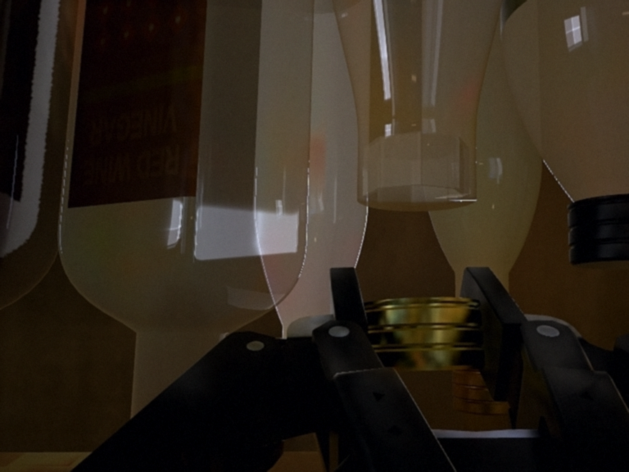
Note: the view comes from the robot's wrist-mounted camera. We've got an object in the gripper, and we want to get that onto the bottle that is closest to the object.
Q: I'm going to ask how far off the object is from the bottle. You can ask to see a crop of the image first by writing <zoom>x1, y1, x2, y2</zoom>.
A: <zoom>290, 140, 570, 420</zoom>
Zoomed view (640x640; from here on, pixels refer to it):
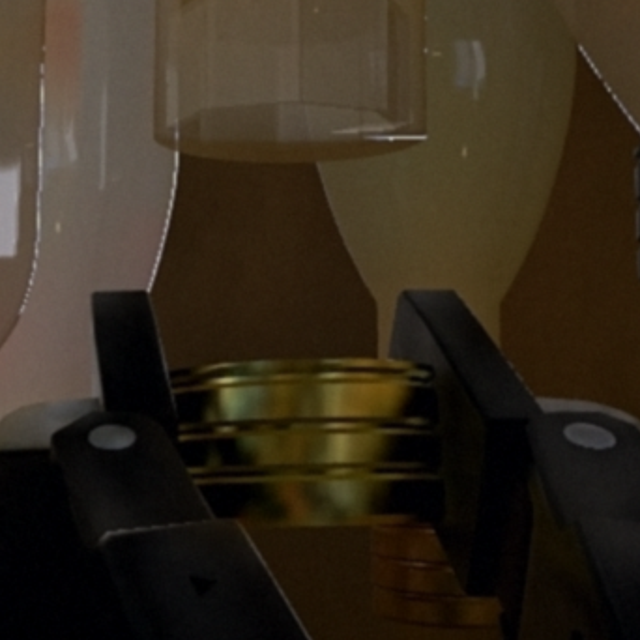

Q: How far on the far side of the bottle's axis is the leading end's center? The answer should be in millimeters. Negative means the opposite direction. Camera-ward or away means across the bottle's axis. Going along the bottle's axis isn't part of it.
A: 5

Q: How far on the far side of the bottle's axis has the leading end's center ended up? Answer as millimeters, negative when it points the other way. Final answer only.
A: 5

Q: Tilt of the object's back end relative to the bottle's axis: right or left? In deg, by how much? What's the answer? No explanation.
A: 4° right

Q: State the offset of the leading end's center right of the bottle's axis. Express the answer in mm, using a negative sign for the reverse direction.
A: 0

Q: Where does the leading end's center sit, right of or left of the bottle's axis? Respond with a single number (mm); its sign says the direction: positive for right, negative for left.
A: 0

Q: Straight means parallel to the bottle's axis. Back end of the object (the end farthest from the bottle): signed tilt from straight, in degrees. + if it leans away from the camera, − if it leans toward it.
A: -4°

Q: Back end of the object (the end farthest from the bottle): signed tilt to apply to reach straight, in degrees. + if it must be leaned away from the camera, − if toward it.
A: 4°
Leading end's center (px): [287, 374]
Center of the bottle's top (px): [287, 137]
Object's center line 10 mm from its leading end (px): [292, 458]
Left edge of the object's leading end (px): [146, 379]
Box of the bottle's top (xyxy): [152, 107, 426, 162]
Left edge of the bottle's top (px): [152, 138]
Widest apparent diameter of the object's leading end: 289 px
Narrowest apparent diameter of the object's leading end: 28 px
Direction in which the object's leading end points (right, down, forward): [-0.02, -0.98, 0.22]
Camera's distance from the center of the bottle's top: 16.0 cm
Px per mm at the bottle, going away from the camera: 1.7
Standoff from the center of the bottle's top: 28 mm
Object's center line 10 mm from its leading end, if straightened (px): [287, 458]
